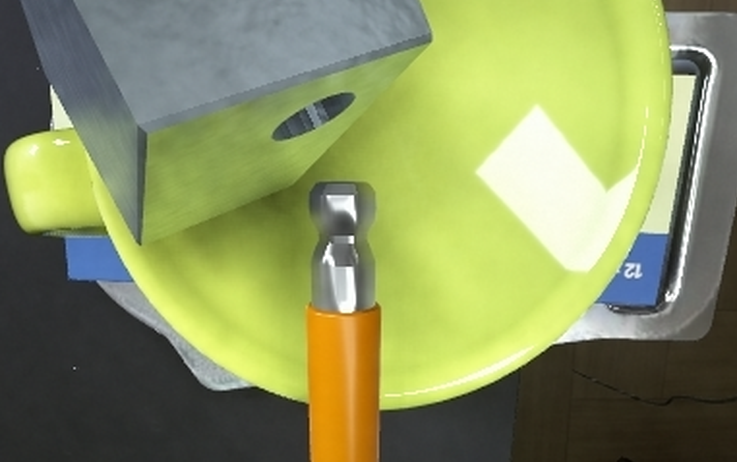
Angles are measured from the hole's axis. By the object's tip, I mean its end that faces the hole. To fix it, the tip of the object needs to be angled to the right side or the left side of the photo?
It needs to be angled to the left side.

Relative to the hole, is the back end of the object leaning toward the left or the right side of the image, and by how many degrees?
Toward the left side, 25 degrees

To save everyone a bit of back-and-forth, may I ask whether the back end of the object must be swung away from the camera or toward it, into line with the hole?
Toward

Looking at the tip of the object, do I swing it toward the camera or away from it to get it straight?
Away

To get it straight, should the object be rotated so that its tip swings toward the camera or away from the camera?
Away from the camera
